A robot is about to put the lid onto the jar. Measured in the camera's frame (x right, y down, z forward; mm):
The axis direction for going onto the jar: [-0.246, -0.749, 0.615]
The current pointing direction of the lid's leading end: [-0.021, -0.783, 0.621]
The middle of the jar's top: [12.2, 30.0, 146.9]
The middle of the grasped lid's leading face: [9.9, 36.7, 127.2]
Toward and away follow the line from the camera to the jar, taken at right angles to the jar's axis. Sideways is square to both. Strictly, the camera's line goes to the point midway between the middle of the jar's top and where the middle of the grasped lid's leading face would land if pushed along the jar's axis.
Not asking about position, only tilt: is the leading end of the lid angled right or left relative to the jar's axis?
right
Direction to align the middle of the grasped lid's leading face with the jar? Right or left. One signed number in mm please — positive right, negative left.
4.3
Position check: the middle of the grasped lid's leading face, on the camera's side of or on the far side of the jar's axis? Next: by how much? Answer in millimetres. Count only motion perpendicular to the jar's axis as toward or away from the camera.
camera's side, 12.1 mm
